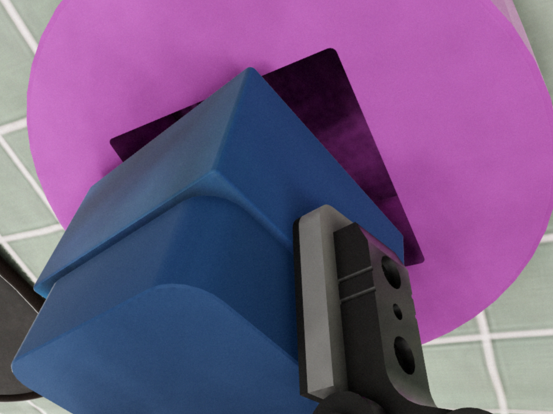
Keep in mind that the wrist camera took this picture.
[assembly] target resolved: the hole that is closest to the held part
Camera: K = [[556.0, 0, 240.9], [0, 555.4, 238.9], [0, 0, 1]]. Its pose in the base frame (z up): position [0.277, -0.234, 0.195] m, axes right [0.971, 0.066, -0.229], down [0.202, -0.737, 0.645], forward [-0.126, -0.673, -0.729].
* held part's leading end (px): (242, 212)
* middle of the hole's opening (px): (267, 201)
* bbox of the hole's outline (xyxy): [107, 45, 426, 303]
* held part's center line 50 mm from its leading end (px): (201, 366)
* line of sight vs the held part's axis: 44°
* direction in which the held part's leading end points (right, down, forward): [0.18, -0.70, 0.69]
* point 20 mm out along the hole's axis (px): (252, 249)
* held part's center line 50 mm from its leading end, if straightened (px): (189, 355)
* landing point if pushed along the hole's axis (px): (245, 204)

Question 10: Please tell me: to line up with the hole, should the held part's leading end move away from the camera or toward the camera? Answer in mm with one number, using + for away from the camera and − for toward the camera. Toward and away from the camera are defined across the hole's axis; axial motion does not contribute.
-4

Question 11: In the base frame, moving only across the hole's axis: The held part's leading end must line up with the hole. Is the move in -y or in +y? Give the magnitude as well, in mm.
+y, 3 mm

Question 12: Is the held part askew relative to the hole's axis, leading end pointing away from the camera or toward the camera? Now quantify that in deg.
toward, 3°

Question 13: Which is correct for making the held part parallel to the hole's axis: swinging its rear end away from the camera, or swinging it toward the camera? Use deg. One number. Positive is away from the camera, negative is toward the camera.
-3

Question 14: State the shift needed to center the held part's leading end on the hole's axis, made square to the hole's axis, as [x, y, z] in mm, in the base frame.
[6.3, 2.7, 0.0]

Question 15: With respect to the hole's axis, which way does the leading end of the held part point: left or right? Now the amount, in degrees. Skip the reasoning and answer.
left, 4°

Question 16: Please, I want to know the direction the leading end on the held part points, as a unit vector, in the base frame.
[-0.06, 0.06, -1.00]

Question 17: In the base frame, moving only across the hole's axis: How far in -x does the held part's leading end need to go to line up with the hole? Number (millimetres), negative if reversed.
-6

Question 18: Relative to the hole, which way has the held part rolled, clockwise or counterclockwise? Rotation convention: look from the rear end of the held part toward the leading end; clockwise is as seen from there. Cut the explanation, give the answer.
counterclockwise

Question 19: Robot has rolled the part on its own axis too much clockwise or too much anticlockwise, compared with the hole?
anticlockwise

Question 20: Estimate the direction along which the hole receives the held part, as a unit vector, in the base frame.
[0.00, 0.00, -1.00]
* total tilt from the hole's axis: 5°
